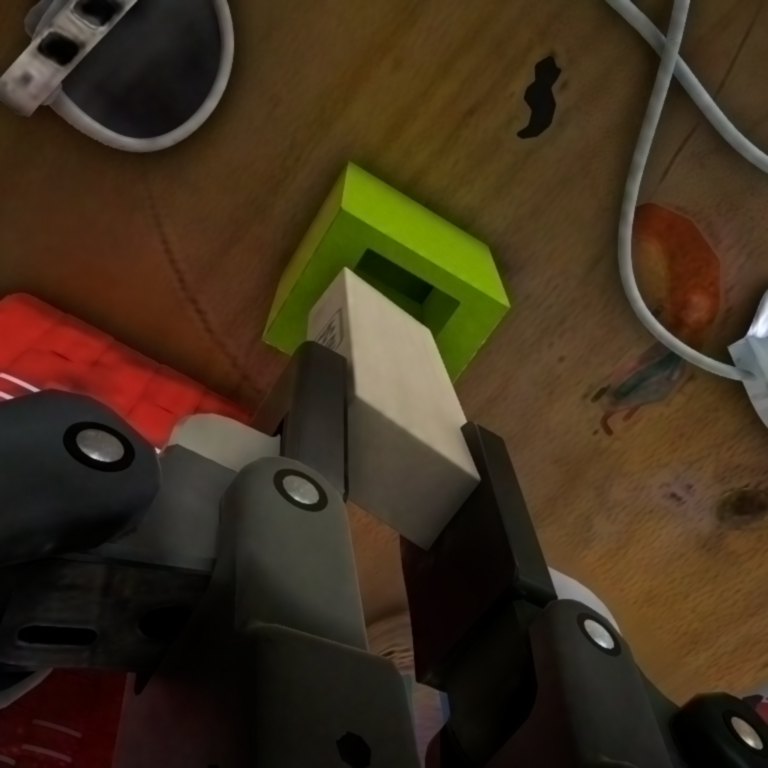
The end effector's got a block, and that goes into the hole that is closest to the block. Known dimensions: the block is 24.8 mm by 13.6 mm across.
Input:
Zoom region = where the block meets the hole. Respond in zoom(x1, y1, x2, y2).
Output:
zoom(140, 120, 600, 580)
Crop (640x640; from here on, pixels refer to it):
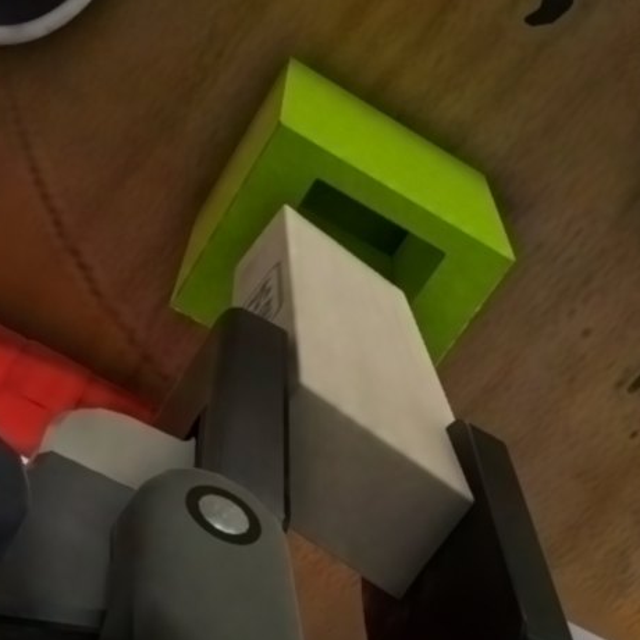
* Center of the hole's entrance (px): [359, 251]
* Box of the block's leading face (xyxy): [233, 202, 404, 354]
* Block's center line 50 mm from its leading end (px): [341, 402]
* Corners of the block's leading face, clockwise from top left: [284, 202], [404, 292], [353, 354], [233, 268]
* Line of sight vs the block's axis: 17 degrees
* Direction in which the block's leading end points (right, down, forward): [-0.07, -0.37, 0.93]
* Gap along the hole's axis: 12.5 mm
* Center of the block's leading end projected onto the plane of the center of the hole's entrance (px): [320, 251]

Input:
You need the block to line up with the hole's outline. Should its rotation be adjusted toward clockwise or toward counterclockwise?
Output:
It should be adjusted toward counterclockwise.

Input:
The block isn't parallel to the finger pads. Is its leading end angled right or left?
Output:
Right

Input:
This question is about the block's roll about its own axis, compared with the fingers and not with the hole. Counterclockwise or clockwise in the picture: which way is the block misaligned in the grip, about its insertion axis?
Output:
clockwise

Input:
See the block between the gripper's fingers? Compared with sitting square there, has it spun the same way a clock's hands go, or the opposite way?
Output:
It has spun the same way as a clock's hands, by 7°.

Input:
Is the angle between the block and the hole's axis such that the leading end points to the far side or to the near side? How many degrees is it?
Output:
Far side, 7 degrees

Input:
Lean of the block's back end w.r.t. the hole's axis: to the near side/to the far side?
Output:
Near side

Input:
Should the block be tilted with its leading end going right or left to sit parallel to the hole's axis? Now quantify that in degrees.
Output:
Right, 4 degrees

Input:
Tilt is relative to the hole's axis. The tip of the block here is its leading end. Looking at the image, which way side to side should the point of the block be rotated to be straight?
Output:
Right

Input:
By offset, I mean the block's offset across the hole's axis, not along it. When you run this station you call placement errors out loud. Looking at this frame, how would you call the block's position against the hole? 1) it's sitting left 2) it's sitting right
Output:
1

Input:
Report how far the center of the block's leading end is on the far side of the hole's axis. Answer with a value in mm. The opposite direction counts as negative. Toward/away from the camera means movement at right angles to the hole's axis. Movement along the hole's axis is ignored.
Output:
-0.2

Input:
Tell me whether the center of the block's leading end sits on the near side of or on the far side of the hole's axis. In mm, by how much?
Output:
Near side, 0.2 mm
